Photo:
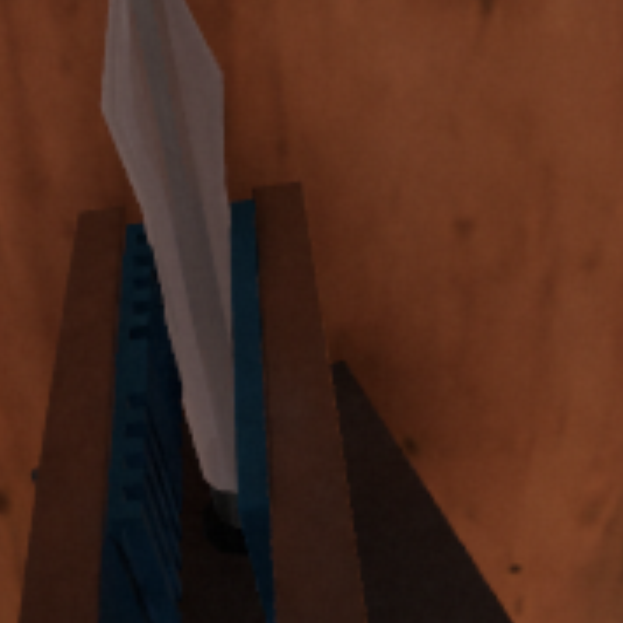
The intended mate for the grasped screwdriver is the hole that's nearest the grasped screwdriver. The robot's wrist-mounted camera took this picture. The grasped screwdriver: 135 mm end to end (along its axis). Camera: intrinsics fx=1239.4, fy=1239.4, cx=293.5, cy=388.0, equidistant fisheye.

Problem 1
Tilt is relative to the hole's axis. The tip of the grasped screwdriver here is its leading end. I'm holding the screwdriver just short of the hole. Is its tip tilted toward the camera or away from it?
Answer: Toward the camera.

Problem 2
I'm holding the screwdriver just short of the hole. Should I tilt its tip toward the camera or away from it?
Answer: Away from the camera.

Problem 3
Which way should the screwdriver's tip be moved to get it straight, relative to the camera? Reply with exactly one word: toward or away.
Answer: away
